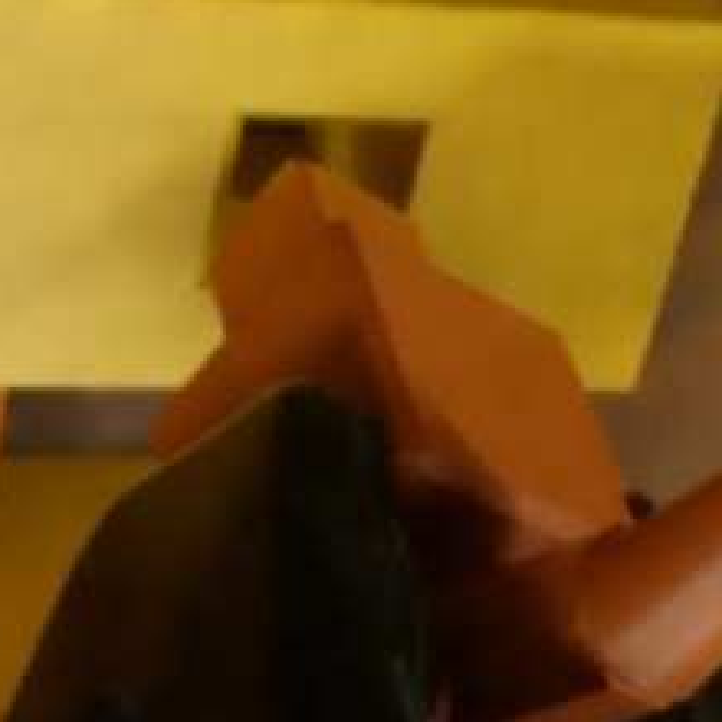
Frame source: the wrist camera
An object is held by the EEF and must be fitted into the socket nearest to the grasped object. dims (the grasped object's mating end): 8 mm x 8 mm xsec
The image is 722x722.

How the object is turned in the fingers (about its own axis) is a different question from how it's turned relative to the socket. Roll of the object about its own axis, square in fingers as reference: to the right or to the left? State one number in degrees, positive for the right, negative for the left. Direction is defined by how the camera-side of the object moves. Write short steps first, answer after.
Across its leading end, its midline runs from (260, 258) to (342, 167)
Square in the fingers, that would run from (265, 260) to (337, 164)
So it's rolled about 6° to the right
Answer: 6
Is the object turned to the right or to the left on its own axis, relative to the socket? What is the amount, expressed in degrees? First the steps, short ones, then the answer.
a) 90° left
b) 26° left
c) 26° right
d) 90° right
Across its leading end, its midline runs from (260, 258) to (342, 167)
Matched to the socket, that would run from (287, 265) to (315, 159)
So it's rolled about 26° to the right
Answer: c
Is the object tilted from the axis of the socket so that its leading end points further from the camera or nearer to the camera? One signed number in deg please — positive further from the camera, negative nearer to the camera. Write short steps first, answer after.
If it were straight, the object would be seen about 36° from end-on
It's seen about 39° from end-on
Its back end leans 39 - 36 = 3° further from the camera, so its leading end points nearer to the camera
Answer: -3
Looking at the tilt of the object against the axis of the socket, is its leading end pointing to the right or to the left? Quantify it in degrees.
5° right
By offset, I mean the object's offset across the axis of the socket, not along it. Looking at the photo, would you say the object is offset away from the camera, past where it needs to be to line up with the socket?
No
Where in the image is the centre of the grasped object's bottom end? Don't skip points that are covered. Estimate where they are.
(301, 213)
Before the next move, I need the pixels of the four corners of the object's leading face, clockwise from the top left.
(291, 139), (392, 194), (310, 284), (209, 232)
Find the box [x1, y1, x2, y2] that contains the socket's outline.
[207, 121, 417, 283]
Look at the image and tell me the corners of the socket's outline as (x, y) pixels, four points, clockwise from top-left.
(240, 121), (417, 129), (379, 283), (207, 279)
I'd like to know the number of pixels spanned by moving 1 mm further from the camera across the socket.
15.5
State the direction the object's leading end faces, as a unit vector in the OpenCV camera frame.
[-0.26, -0.60, 0.76]
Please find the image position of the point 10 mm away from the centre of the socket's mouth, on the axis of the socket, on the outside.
(364, 310)
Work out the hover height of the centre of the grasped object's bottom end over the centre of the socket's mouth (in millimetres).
2.4
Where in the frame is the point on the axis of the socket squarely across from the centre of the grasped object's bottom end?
(324, 229)
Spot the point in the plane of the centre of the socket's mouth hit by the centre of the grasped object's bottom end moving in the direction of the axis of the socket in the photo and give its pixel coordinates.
(289, 188)
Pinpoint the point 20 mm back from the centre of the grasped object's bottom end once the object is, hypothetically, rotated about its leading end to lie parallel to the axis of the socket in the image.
(411, 444)
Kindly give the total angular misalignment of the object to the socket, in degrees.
6
